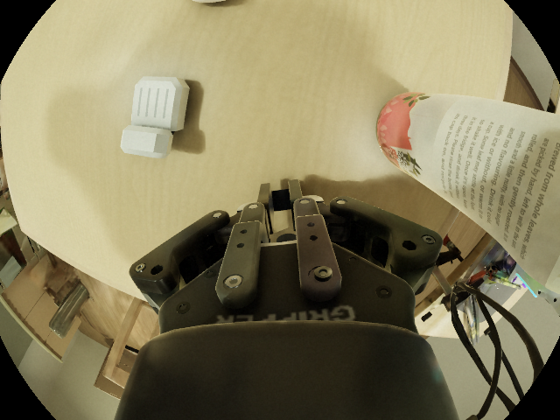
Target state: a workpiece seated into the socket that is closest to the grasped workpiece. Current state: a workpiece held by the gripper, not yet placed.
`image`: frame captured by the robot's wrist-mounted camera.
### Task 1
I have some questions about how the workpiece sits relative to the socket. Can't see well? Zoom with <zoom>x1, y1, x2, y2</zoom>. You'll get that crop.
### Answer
<zoom>240, 170, 340, 270</zoom>
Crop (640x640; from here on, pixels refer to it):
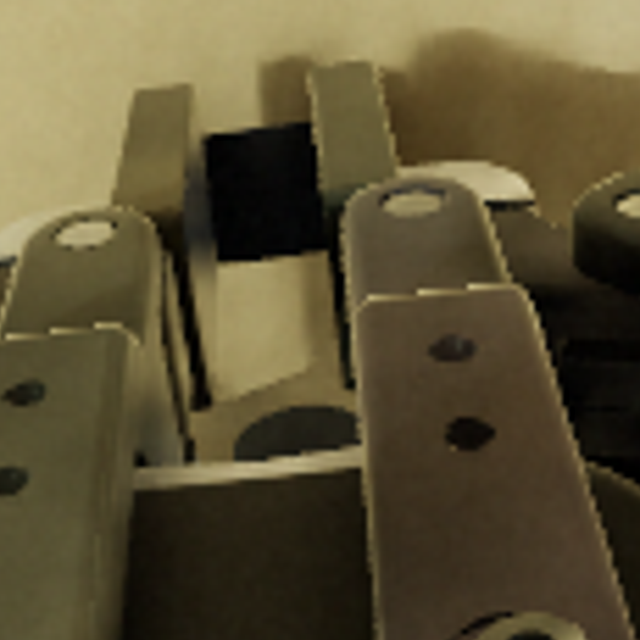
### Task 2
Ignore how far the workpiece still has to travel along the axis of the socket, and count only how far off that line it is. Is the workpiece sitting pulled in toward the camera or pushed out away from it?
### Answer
Pushed out away from the camera, 7 mm.
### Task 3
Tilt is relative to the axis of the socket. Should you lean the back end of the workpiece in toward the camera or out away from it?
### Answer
toward
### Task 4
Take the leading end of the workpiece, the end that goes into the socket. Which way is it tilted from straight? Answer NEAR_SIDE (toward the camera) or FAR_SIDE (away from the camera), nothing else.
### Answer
NEAR_SIDE
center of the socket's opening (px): [302, 444]
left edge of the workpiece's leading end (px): [211, 264]
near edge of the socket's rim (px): [308, 487]
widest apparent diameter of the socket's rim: 139 px
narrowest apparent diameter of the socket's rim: 81 px
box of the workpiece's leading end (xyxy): [211, 245, 346, 264]
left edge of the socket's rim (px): [233, 454]
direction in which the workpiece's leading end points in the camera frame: [0.14, 0.99, 0.05]
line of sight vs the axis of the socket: 54°
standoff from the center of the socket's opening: 22 mm
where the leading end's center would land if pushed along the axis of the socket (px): [300, 410]
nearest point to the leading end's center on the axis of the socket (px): [280, 285]
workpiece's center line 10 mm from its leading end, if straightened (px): [268, 176]
